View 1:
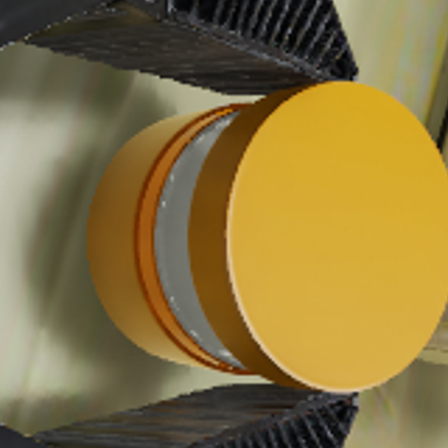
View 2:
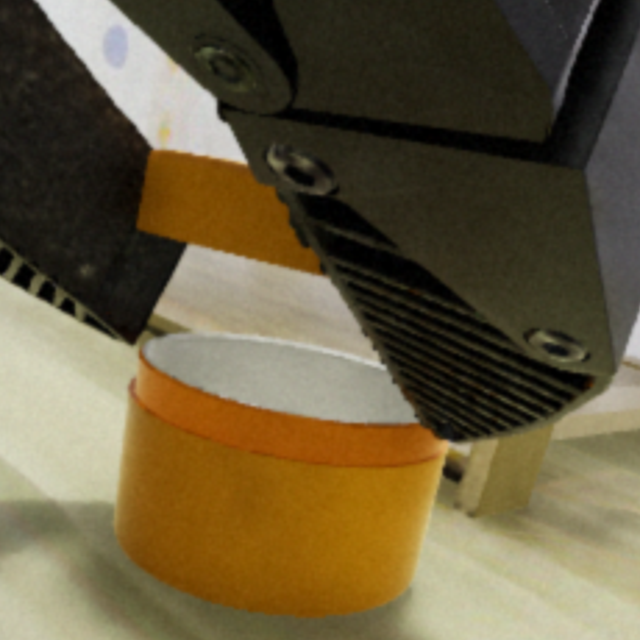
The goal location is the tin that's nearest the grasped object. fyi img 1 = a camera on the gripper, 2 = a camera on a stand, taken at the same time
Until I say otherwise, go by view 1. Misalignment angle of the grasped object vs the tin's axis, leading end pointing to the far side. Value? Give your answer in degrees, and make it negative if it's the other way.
-5.6
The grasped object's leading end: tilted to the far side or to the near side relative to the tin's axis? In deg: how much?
near side, 5.6°
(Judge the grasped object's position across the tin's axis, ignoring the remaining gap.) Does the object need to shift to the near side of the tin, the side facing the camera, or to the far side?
far
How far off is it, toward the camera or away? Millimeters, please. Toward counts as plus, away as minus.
+2.1 mm
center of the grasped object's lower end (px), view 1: (311, 237)
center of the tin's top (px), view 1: (271, 238)
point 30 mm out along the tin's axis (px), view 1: (367, 238)
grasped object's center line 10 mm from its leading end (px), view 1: (349, 236)
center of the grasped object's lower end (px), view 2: (310, 269)
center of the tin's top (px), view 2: (299, 372)
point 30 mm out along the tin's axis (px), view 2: (334, 179)
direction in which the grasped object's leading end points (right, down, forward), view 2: [-0.23, 0.95, 0.21]
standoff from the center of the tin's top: 16.5 mm
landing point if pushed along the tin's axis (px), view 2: (291, 373)
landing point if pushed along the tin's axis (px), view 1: (262, 237)
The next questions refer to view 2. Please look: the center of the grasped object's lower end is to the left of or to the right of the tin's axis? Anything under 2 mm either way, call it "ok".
ok
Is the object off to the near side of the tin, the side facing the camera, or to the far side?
near
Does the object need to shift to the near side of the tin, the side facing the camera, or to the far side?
far
